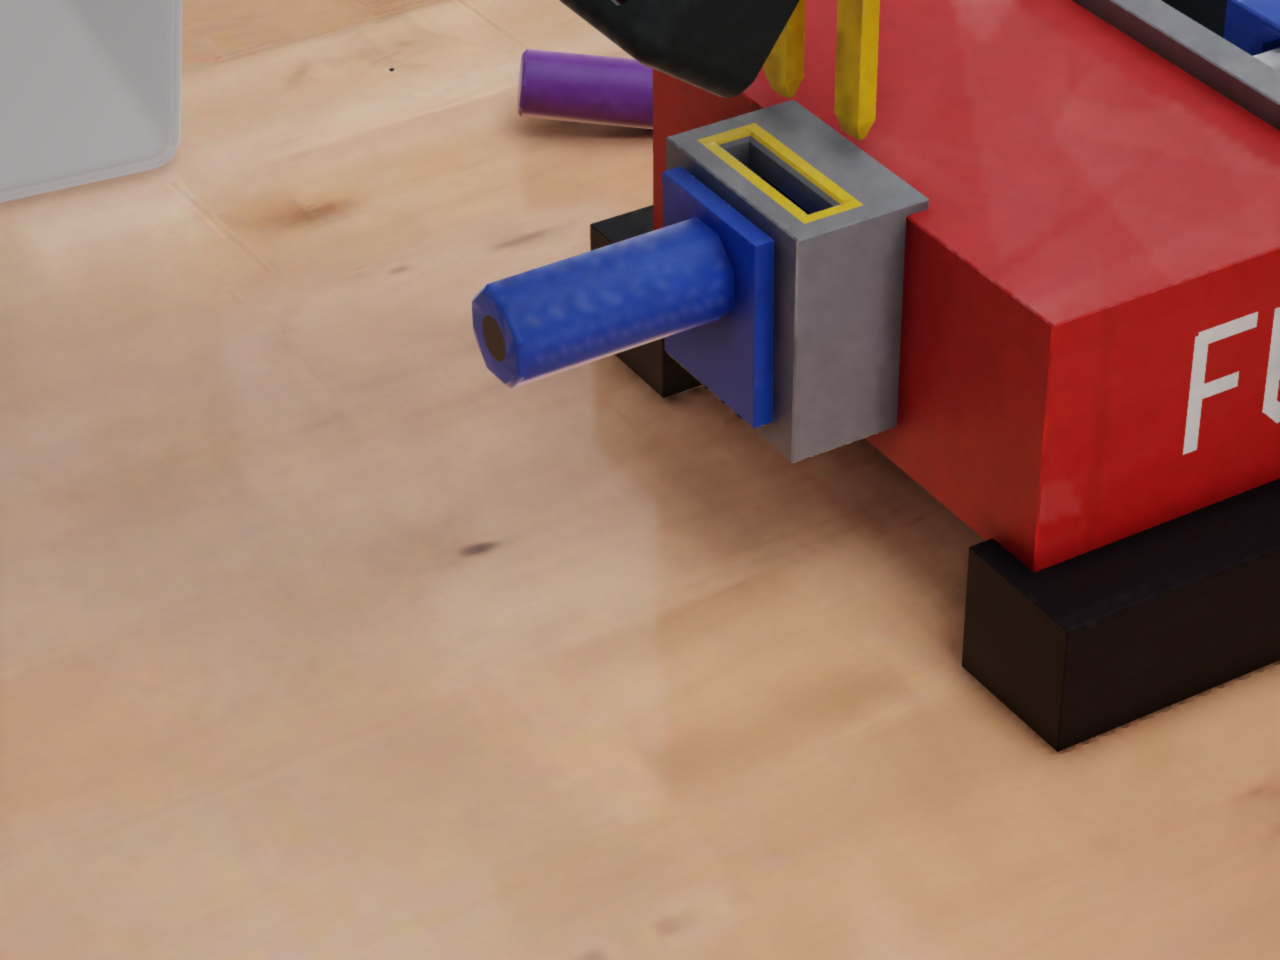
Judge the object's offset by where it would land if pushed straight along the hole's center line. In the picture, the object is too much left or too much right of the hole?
Too much right
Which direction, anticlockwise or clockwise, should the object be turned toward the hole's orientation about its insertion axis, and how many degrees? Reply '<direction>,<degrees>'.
clockwise,7
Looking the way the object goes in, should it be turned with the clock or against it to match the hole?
With it
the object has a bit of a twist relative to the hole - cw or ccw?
ccw
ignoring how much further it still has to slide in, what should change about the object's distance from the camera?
make it closer
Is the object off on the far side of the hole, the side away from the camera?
Yes
